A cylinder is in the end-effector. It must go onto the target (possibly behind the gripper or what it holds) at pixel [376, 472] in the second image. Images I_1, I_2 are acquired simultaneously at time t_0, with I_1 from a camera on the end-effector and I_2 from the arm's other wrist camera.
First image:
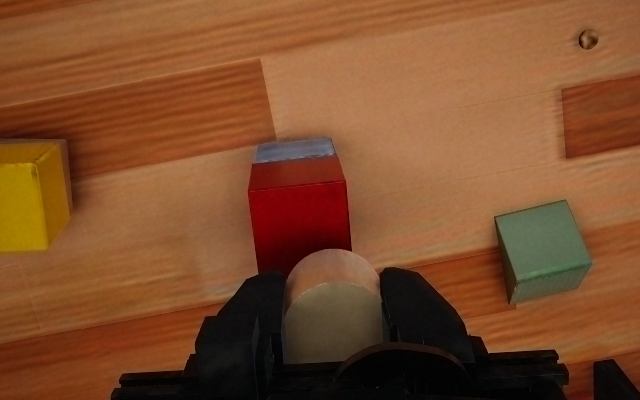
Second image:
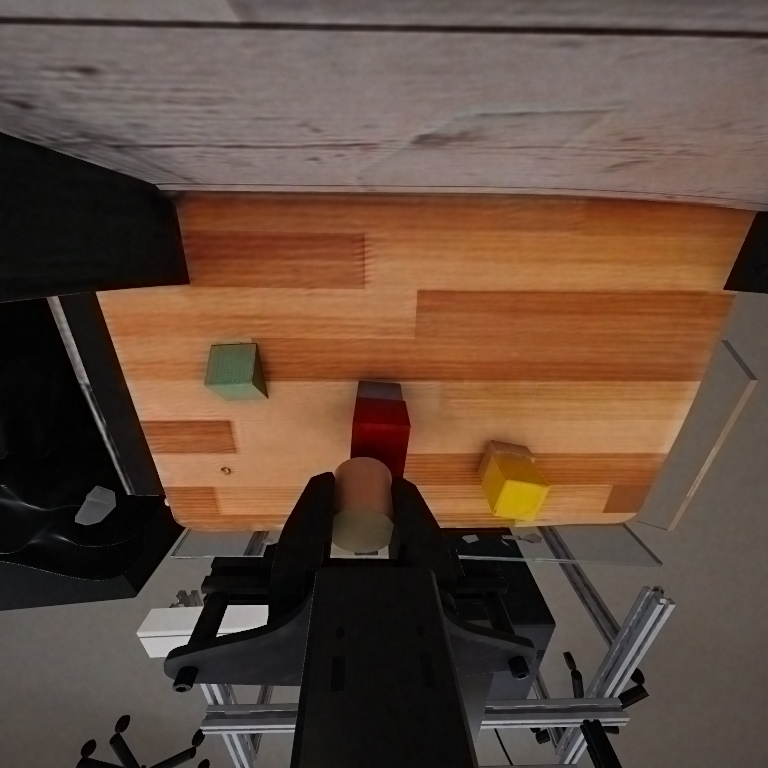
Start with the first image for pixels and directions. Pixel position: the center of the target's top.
x=306, y=277

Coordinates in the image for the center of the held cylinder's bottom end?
x=332, y=294

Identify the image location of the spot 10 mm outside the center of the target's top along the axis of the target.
x=308, y=291

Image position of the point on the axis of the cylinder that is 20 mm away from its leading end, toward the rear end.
x=338, y=319

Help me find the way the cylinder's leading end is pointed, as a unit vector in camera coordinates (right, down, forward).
[-0.06, -0.21, 0.98]

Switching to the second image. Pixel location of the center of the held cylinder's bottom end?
x=362, y=477

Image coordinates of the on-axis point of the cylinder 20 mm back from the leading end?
x=359, y=511

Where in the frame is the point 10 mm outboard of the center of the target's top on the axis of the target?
x=376, y=485

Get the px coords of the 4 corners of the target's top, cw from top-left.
x=351, y=422, x=411, y=426, x=397, y=515, x=346, y=512

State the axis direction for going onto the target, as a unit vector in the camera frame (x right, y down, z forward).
[-0.02, -0.39, 0.92]

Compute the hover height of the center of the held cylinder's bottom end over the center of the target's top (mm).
8.0

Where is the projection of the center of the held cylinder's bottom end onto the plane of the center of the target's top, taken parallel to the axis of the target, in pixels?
x=363, y=467

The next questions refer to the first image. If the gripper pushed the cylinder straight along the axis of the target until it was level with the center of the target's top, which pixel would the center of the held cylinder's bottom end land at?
x=330, y=283

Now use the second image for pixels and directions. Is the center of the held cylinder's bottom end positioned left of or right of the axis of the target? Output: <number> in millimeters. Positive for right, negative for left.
-7.1

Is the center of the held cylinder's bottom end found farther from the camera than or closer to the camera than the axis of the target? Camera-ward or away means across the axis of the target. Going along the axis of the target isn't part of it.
Closer

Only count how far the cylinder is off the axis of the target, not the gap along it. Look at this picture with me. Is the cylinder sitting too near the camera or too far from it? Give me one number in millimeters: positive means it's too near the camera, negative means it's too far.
+3.3 mm

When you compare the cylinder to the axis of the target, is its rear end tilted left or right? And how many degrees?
1° left

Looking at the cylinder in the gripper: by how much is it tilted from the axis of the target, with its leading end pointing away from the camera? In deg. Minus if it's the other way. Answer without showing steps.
-5

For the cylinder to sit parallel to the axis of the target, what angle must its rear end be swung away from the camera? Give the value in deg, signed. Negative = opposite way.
-5
